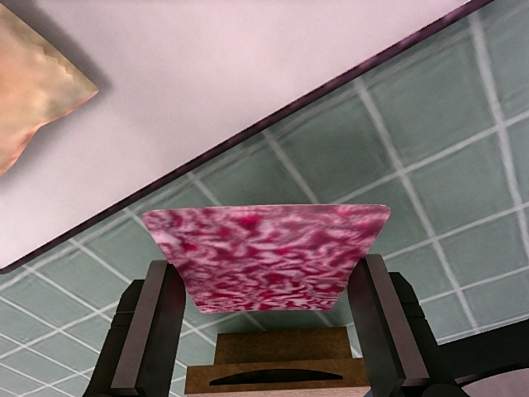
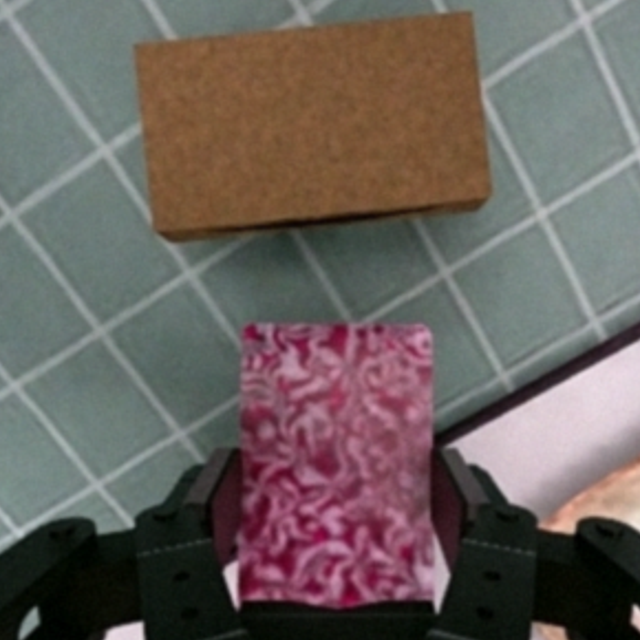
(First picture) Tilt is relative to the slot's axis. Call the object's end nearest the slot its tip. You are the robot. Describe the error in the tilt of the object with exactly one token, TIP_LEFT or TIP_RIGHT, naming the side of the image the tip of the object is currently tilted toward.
TIP_LEFT
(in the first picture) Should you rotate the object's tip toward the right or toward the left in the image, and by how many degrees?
Toward the right, 6.5°
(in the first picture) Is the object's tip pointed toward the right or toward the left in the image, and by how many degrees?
Toward the left, 6.5°
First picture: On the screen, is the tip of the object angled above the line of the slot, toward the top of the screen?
Yes
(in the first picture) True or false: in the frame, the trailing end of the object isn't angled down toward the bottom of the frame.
False
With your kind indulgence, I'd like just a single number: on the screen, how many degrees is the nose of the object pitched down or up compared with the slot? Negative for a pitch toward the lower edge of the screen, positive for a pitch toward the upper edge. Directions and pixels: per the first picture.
+4.0°
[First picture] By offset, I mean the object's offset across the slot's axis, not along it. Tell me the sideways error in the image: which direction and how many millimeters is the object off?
Left, 0.9 mm
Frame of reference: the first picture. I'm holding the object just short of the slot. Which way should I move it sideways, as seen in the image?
Right.
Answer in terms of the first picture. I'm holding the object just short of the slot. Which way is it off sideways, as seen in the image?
Left.
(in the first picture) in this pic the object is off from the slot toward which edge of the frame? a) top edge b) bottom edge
a
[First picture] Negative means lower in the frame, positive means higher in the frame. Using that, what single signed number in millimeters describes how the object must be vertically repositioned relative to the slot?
-21.4 mm
